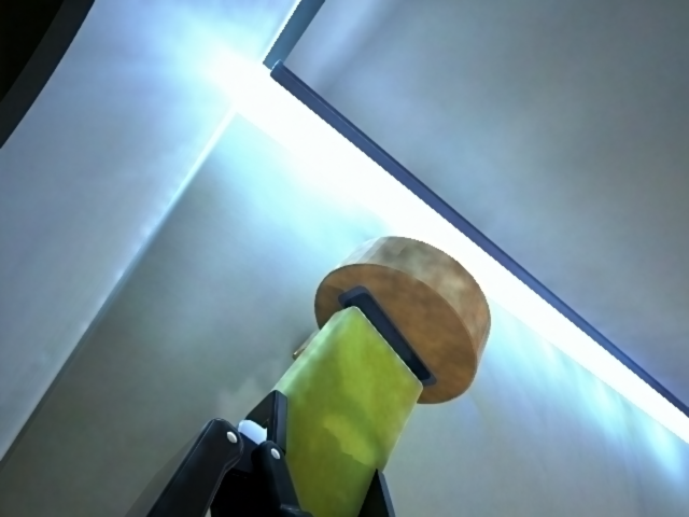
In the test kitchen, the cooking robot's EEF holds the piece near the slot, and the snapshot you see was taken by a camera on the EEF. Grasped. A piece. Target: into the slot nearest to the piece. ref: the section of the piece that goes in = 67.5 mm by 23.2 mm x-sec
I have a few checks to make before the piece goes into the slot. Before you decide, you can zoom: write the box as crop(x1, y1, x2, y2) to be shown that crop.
crop(200, 220, 490, 510)
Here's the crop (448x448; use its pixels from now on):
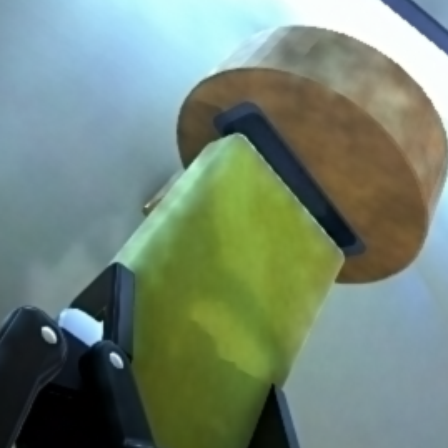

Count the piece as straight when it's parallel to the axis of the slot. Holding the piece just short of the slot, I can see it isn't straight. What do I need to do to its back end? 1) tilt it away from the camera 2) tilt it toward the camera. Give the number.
2

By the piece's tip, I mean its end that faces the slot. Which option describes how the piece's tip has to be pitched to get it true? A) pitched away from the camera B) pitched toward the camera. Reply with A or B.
A

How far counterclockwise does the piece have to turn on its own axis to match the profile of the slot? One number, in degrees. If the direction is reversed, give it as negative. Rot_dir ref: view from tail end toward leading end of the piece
0

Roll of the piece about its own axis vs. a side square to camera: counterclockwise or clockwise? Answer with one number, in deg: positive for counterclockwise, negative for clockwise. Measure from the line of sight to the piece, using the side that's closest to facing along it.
-27

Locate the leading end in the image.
(278, 197)

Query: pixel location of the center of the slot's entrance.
(288, 184)

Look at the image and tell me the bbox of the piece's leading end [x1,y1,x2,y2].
[210, 129, 348, 258]

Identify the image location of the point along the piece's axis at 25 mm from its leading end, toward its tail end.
(247, 246)

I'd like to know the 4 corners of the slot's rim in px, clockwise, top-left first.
(218, 127), (256, 109), (360, 244), (316, 252)

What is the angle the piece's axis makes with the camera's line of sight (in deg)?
57°

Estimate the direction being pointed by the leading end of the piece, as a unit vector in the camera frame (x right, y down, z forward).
[0.52, -0.55, 0.65]

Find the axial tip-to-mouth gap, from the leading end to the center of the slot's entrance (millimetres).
8 mm

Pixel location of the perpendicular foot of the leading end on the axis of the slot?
(279, 197)

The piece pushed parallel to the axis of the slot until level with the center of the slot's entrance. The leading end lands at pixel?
(287, 184)

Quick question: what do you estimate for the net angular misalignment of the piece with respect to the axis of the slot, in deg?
5°
